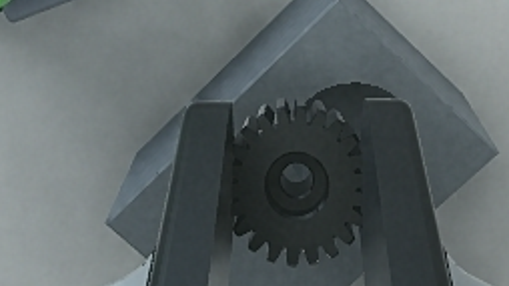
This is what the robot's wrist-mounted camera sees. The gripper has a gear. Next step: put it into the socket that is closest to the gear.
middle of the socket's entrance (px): (352, 144)
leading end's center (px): (296, 166)
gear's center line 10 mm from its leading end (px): (296, 182)
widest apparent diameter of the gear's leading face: 143 px
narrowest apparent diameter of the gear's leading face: 135 px
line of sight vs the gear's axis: 12 degrees
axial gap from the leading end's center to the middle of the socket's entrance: 11.9 mm
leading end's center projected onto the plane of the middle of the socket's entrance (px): (295, 129)

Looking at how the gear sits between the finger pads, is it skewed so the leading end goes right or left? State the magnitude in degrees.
0 degrees

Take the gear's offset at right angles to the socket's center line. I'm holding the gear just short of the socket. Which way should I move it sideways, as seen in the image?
Right.

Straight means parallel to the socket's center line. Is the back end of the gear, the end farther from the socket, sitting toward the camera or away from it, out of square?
Toward the camera

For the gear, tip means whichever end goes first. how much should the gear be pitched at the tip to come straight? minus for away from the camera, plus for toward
+19°

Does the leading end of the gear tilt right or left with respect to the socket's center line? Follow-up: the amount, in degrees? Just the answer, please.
2 degrees left

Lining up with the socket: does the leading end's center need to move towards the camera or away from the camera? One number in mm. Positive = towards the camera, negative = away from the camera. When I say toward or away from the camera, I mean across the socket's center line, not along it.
-3.8

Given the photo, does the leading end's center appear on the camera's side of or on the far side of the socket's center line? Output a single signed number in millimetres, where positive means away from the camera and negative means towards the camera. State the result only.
-3.8
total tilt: 19 degrees
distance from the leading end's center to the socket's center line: 10.6 mm
